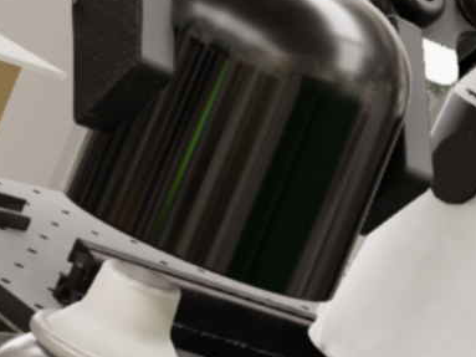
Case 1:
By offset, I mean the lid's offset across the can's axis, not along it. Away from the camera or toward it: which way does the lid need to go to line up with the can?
away
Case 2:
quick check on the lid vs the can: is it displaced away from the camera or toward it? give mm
toward the camera, 7.7 mm
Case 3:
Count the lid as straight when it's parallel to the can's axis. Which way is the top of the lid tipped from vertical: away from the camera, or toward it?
away
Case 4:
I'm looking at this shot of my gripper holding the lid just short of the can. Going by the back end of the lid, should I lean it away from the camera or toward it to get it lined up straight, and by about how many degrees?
Toward the camera, 2.3°
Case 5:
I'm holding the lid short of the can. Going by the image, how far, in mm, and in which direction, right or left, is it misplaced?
6.8 mm, right
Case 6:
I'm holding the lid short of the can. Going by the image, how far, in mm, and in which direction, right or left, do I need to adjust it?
6.8 mm, left
